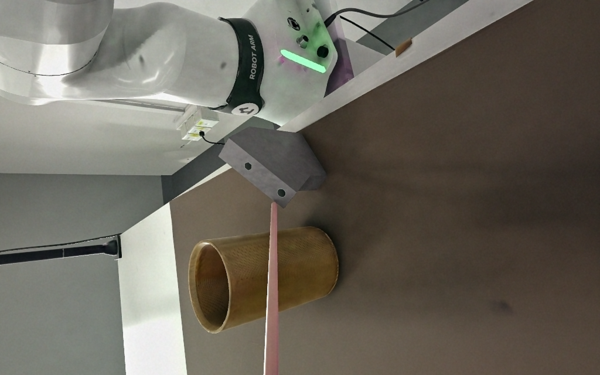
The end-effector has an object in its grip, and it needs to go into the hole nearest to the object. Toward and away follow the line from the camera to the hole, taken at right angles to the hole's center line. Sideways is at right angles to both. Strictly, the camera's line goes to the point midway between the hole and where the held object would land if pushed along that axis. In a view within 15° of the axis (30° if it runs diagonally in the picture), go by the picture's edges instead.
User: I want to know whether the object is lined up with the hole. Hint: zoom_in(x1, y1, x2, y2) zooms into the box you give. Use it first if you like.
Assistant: zoom_in(230, 160, 330, 260)
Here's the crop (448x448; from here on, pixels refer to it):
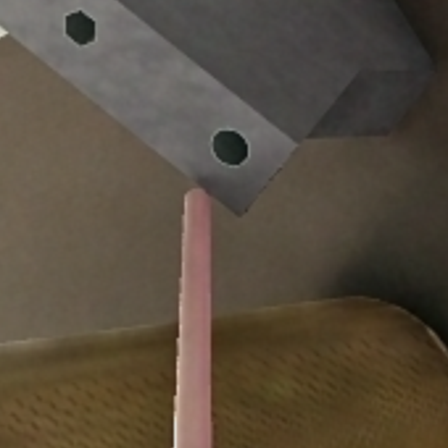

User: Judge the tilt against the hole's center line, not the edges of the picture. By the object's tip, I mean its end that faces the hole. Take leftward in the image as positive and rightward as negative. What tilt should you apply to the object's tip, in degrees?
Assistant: -19°

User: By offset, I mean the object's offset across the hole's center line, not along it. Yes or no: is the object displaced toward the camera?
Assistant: No

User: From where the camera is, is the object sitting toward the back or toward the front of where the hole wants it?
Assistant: back

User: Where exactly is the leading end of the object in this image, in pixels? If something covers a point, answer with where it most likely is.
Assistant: [197, 195]

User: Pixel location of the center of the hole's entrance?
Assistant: [230, 147]

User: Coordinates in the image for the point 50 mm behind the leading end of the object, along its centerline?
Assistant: [194, 331]

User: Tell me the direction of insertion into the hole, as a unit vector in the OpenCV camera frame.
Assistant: [0.32, -0.40, 0.86]

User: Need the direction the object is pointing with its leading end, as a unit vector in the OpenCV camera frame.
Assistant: [-0.06, -0.46, 0.89]

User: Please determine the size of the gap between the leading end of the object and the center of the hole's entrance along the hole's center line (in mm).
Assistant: 4 mm

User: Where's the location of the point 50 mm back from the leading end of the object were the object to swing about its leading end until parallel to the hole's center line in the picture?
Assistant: [93, 313]

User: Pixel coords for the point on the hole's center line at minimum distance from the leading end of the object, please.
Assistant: [223, 154]

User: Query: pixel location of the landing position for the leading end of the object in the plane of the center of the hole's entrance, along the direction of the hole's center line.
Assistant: [203, 188]
